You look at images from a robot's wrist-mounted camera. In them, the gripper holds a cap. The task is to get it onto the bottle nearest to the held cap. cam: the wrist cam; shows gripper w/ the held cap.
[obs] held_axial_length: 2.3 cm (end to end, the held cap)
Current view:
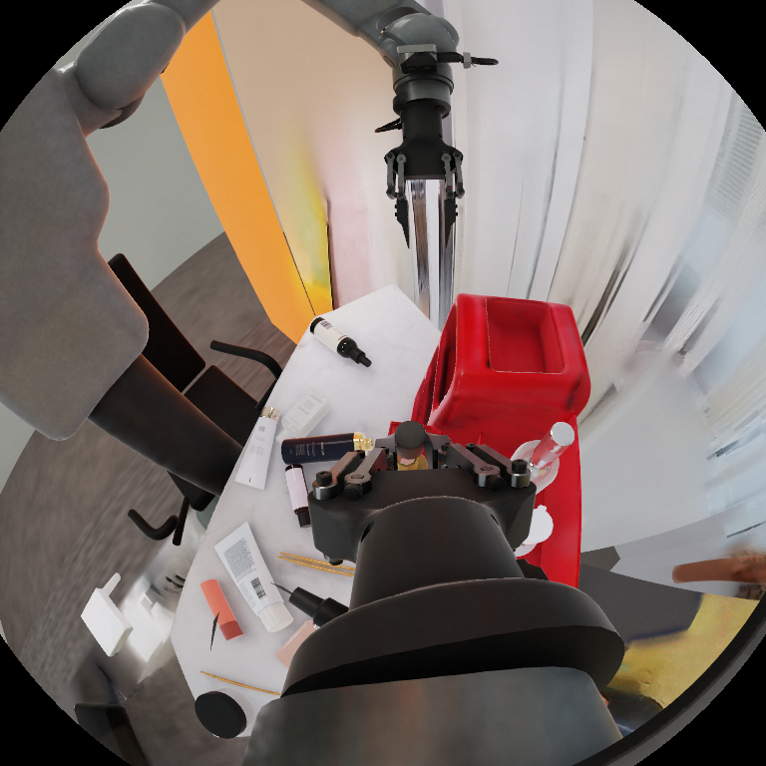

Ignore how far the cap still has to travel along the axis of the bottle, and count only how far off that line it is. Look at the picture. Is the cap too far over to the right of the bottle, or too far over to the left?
right
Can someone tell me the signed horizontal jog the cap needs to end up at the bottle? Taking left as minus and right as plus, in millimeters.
-4 mm
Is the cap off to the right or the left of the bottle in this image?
The right
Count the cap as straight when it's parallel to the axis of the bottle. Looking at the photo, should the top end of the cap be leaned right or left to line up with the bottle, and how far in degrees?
Left, 4°
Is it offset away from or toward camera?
Away
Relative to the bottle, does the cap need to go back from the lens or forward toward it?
Forward toward the lens, 4 mm.
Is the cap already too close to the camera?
No
